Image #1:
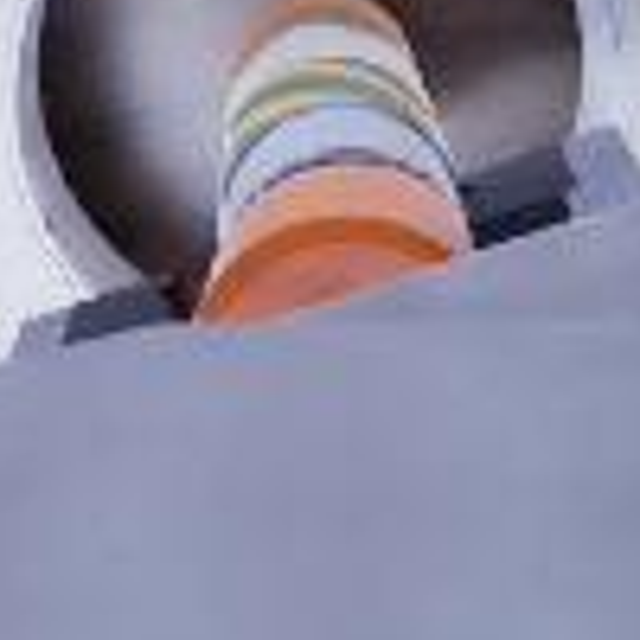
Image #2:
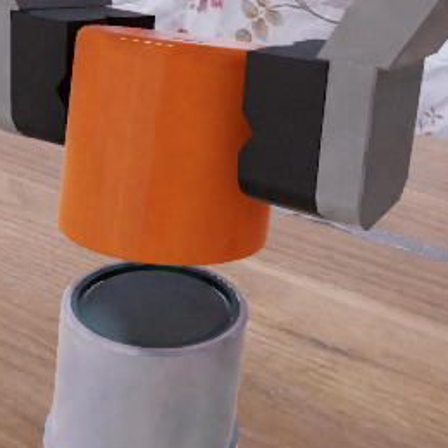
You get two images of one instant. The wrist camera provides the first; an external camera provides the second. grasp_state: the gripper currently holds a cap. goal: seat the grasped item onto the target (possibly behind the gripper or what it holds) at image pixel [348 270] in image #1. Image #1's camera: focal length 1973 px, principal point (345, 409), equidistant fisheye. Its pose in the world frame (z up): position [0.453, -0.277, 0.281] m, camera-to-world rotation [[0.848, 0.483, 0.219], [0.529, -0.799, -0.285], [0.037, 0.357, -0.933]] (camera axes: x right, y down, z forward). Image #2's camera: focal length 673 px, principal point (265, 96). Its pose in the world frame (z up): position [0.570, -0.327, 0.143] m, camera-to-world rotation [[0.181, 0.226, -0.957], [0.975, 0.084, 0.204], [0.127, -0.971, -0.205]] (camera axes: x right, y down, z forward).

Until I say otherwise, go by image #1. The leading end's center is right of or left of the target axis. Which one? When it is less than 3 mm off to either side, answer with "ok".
ok

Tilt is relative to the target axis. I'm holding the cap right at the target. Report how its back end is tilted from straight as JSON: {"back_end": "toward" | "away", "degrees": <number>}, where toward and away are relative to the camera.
{"back_end": "toward", "degrees": 4.2}

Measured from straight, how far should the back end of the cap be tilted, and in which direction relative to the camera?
4.2°, away from the camera

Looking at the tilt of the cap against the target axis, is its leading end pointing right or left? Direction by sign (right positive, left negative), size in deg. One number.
3.1

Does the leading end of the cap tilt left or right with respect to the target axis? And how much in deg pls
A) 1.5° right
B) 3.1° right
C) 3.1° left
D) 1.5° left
B
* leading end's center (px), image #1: (353, 304)
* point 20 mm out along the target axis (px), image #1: (357, 336)
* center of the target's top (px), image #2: (157, 299)
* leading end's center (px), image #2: (164, 226)
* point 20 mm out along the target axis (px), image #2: (172, 155)
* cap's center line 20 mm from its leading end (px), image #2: (182, 72)
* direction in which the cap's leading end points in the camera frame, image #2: [-0.13, 0.98, 0.12]
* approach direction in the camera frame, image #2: [-0.13, 0.97, 0.21]
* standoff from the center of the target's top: 10 mm
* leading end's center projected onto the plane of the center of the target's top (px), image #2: (157, 299)
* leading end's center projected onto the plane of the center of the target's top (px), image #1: (348, 271)
